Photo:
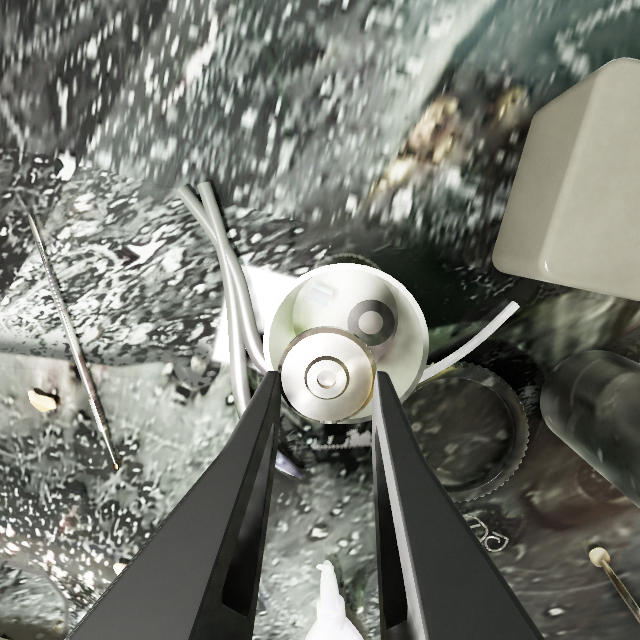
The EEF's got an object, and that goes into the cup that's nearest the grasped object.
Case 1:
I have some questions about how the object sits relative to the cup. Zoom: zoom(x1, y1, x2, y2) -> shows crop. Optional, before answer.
zoom(110, 140, 450, 480)
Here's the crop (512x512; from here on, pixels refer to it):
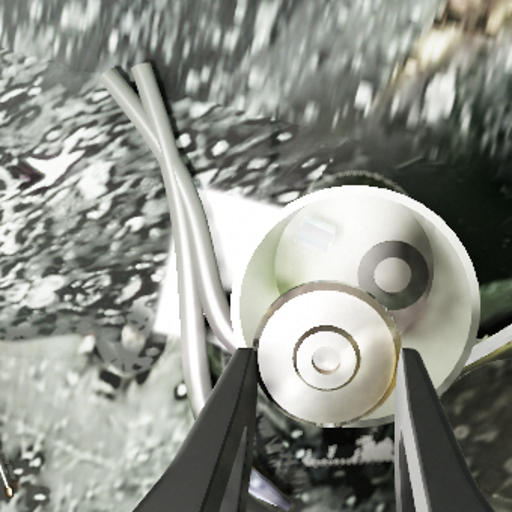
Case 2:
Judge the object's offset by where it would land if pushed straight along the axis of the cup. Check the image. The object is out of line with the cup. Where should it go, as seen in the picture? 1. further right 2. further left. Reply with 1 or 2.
1
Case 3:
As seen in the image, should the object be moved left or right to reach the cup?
Right
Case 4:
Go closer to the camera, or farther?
Closer.
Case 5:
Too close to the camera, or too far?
Too far.
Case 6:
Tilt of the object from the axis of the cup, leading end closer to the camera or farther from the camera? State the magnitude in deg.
2° farther
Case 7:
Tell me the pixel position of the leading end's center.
(327, 350)
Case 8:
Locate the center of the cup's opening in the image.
(354, 311)
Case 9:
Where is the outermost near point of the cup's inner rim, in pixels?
(362, 194)
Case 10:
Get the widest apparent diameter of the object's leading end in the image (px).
146
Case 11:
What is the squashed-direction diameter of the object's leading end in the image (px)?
140
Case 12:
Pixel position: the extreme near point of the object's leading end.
(331, 278)
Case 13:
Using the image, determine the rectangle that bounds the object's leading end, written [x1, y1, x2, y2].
[255, 279, 400, 419]
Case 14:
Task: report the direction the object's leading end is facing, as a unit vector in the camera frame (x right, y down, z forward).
[0.05, -0.16, 0.99]
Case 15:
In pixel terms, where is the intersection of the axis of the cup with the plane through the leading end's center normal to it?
(354, 333)
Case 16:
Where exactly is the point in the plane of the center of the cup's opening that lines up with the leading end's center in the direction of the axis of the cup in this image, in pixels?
(330, 326)
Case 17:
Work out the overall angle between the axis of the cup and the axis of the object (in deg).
2
